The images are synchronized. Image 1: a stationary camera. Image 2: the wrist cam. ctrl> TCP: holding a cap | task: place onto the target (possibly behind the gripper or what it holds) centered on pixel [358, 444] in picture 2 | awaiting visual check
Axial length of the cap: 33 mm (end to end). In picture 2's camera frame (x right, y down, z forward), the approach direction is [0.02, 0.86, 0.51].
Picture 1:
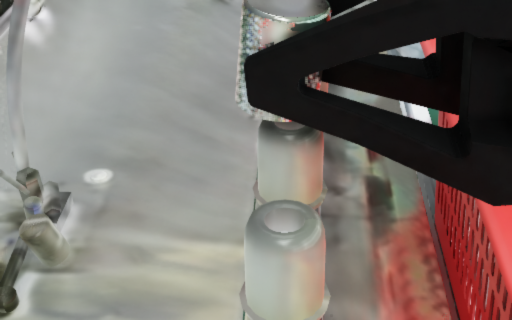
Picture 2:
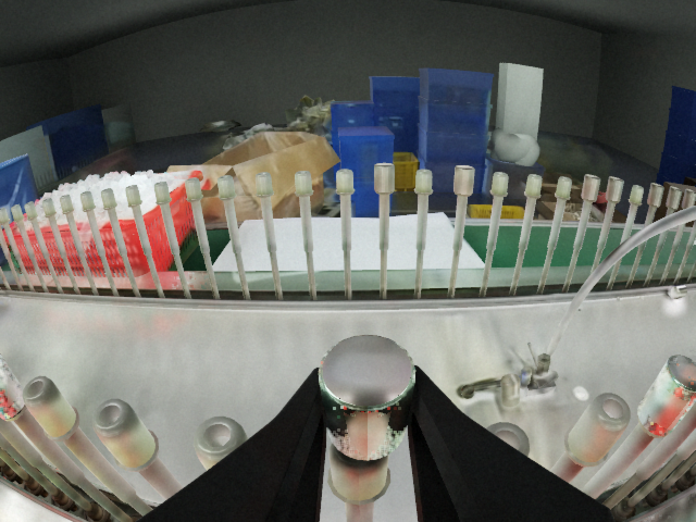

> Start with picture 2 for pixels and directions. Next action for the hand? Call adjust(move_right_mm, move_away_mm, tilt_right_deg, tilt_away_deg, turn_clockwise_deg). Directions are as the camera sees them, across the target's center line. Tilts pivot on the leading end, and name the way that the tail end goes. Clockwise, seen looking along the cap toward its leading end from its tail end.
adjust(-2.5, -4.7, 1, 5, 0)
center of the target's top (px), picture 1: (290, 119)
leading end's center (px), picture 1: (276, 100)
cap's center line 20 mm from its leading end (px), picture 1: (282, 40)
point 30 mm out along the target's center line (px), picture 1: (293, 28)
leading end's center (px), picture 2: (366, 425)
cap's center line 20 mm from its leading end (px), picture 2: (366, 393)
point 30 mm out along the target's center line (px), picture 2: (358, 391)
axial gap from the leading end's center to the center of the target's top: 5.2 mm
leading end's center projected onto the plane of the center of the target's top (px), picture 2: (366, 433)
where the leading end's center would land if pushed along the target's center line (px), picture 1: (276, 115)
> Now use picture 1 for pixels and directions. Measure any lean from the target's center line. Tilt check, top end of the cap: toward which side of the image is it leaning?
Right
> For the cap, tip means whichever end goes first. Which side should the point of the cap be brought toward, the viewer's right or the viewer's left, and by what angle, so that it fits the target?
The viewer's right, 5°
